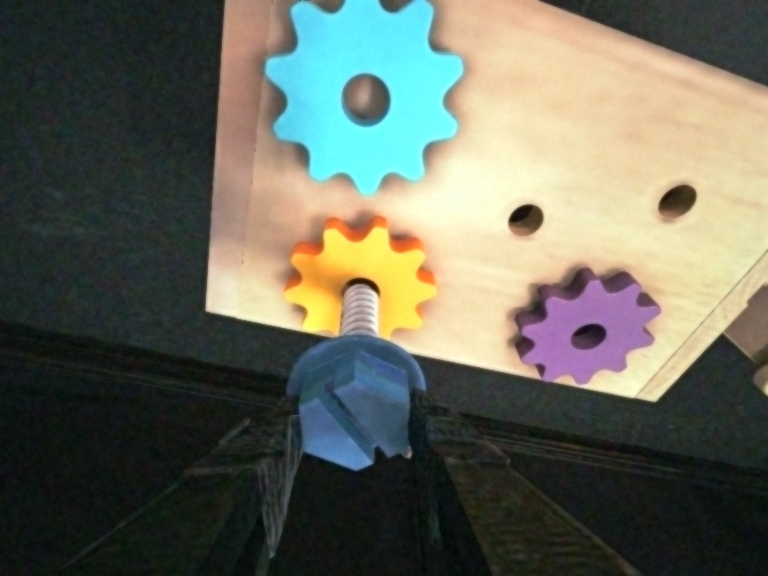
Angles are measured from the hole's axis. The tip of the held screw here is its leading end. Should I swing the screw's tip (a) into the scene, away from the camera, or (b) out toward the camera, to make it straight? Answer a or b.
b
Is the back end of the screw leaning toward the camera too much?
Yes
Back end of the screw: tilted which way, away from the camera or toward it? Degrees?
Toward the camera, 5°
